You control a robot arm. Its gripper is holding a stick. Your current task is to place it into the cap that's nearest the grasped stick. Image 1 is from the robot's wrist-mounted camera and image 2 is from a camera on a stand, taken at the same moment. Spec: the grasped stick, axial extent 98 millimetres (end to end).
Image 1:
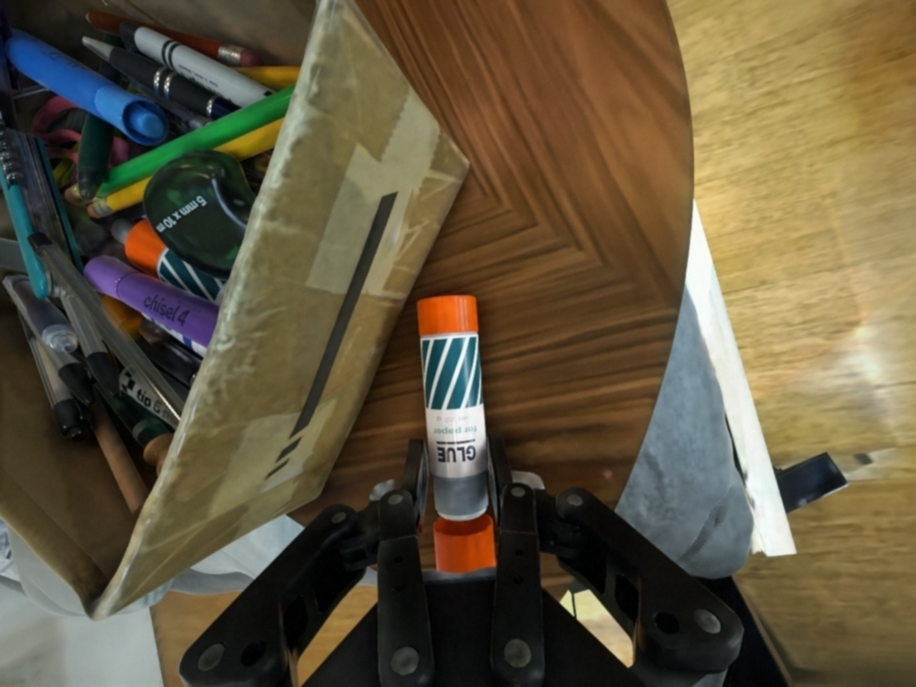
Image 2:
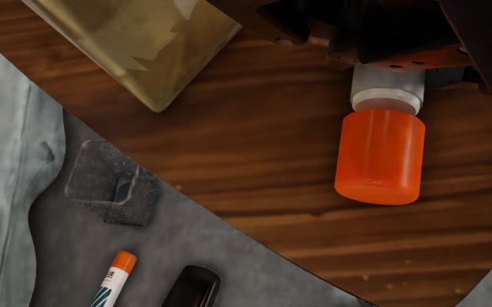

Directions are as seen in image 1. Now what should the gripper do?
It's lined up and straight, so push it straight in.
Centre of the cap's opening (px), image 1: x=462, y=522
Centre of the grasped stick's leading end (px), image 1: x=462, y=511
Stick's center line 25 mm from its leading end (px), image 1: x=458, y=457
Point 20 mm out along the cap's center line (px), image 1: x=459, y=479
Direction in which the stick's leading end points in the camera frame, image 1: [0.08, 1.00, -0.01]
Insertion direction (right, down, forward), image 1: [0.08, 1.00, 0.00]
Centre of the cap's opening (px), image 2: x=382, y=124
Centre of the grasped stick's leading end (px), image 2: x=384, y=111
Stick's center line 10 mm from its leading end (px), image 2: x=387, y=85
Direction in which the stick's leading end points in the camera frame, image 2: [-0.18, 0.94, -0.29]
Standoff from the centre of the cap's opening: 0.005 m
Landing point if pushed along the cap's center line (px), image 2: x=383, y=124
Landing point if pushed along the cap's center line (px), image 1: x=463, y=522
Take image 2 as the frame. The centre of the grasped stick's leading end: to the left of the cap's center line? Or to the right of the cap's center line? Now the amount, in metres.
0.000 m
